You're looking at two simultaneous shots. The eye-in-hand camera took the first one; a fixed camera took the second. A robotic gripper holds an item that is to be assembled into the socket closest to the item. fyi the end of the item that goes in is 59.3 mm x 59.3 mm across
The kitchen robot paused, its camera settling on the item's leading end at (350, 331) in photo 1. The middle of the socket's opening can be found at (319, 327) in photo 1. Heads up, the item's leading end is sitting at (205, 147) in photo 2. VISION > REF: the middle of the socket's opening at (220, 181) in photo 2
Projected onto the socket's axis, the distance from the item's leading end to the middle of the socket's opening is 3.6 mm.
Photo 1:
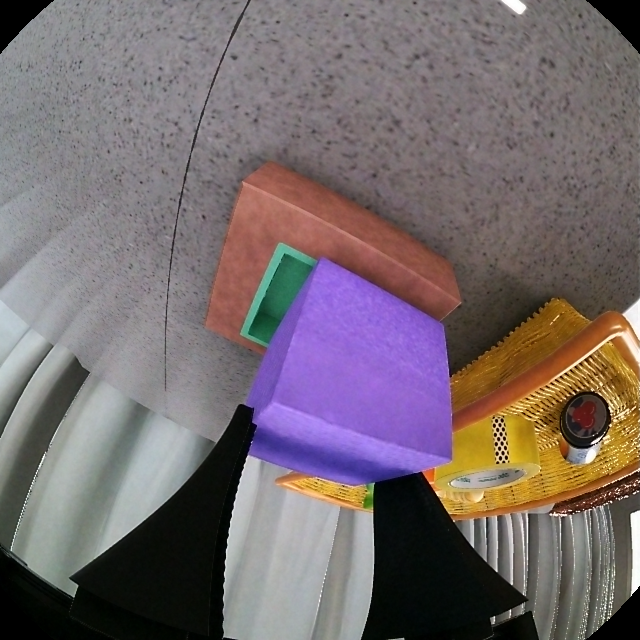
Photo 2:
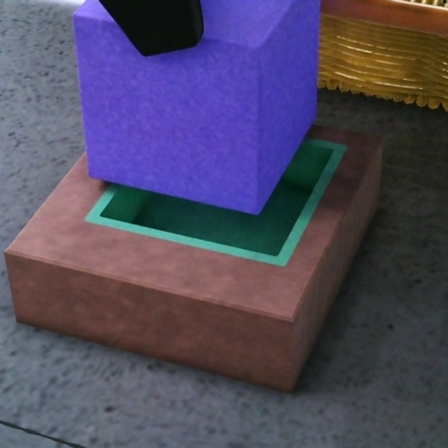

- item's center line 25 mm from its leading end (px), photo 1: (342, 378)
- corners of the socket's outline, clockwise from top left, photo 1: (284, 252), (409, 318), (343, 377), (247, 333)
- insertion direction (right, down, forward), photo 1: [0.20, -0.70, 0.68]
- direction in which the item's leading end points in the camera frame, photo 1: [0.19, -0.71, 0.68]
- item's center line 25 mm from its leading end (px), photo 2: (203, 83)
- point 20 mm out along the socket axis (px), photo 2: (218, 130)
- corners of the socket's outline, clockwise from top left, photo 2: (171, 117), (335, 148), (277, 256), (98, 216)
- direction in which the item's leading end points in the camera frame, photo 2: [0.03, 0.77, 0.63]
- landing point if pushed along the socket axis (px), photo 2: (205, 156)
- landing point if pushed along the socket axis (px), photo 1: (351, 326)
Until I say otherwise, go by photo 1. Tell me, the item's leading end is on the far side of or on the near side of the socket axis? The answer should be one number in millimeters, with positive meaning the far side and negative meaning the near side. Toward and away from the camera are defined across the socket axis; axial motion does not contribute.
-5
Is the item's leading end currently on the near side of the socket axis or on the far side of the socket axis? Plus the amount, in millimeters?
near side, 5 mm
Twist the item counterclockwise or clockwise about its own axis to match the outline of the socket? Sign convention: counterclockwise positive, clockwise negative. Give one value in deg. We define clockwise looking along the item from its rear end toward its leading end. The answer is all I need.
0
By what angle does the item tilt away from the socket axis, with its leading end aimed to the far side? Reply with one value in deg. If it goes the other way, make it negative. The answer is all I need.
-1
